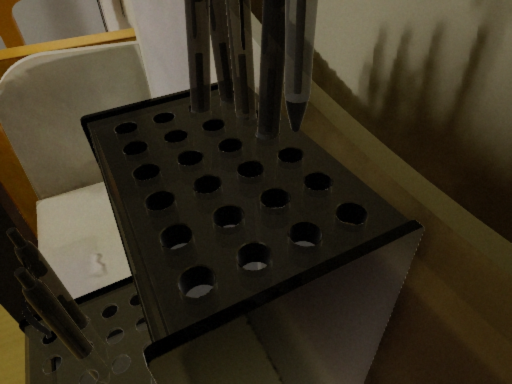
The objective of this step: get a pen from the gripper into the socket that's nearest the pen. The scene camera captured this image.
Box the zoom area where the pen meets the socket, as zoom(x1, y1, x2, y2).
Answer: zoom(220, 30, 370, 180)
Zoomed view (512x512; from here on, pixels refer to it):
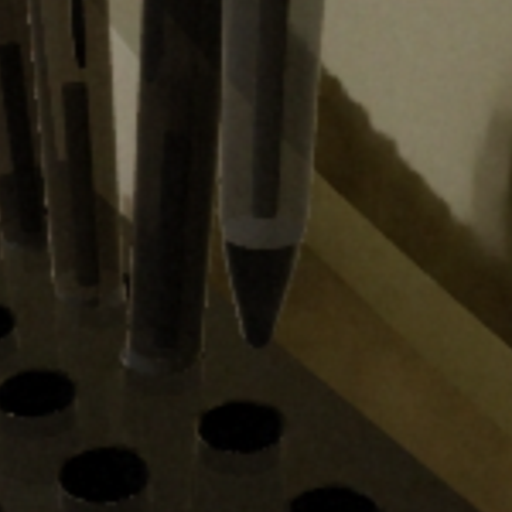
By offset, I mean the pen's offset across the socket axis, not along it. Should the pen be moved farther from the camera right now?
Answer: No
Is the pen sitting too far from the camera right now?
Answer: Yes
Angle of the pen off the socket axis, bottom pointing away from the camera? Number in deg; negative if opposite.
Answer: -1
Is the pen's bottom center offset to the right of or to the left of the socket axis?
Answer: right
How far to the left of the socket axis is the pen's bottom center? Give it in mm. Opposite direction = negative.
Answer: -1.7
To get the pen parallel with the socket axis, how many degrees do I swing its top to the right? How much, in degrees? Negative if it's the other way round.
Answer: 0
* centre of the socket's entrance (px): (240, 425)
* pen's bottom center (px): (257, 343)
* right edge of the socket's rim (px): (284, 427)
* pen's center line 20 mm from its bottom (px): (264, 189)
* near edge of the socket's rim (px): (239, 451)
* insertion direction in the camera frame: [0.03, 0.75, 0.66]
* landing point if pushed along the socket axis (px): (254, 399)
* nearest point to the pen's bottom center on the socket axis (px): (242, 369)
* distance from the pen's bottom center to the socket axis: 6.2 mm
